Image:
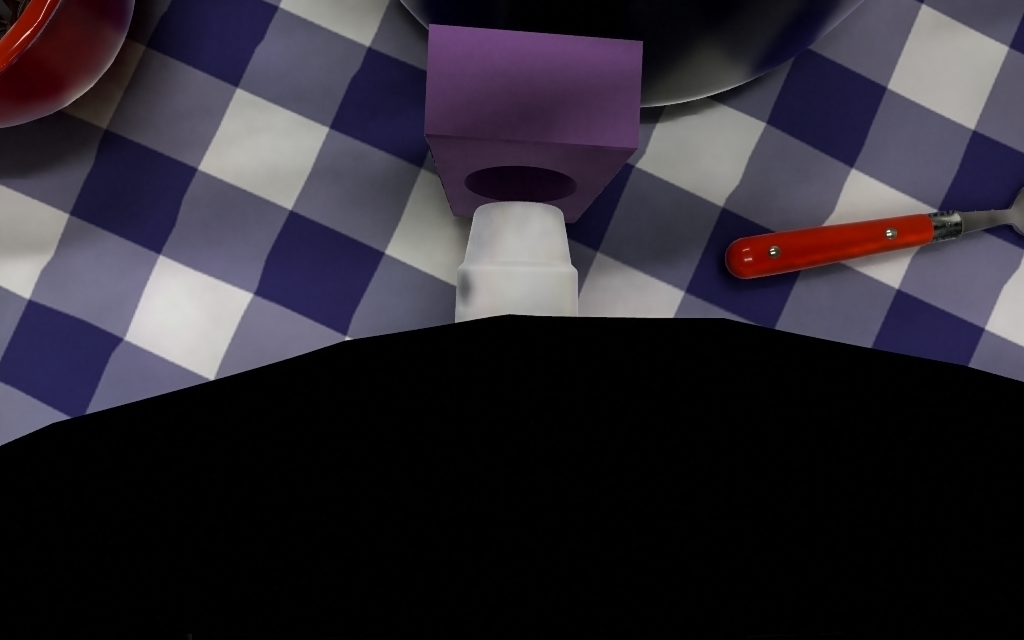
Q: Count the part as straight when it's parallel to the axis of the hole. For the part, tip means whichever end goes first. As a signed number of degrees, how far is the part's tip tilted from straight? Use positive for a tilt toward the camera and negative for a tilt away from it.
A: +5°

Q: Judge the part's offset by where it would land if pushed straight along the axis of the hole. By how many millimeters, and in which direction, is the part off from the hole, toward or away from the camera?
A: 2.8 mm toward the camera

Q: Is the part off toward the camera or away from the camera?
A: toward the camera

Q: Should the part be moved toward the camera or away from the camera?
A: away from the camera
